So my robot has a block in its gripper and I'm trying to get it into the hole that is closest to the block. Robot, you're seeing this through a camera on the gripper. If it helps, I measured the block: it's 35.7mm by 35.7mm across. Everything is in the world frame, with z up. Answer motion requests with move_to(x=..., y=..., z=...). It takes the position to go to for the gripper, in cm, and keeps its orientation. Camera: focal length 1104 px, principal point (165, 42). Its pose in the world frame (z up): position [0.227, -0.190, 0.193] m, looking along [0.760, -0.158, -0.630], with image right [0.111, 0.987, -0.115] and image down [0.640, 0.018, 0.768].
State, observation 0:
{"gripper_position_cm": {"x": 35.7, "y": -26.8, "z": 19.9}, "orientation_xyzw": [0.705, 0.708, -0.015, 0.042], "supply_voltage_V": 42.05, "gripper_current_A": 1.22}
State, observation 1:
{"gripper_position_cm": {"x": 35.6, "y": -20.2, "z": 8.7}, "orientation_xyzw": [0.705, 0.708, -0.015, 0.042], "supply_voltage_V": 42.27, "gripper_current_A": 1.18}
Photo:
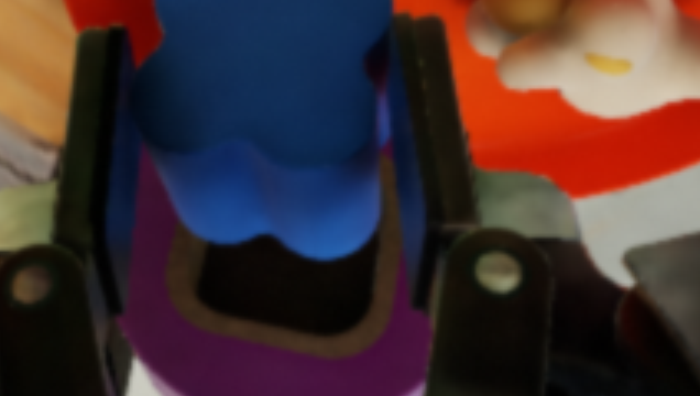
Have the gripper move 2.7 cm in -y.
move_to(x=35.6, y=-22.9, z=8.7)
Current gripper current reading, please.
1.18 A
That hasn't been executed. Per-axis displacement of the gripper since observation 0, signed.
{"x": -0.1, "y": 6.6, "z": -11.2}
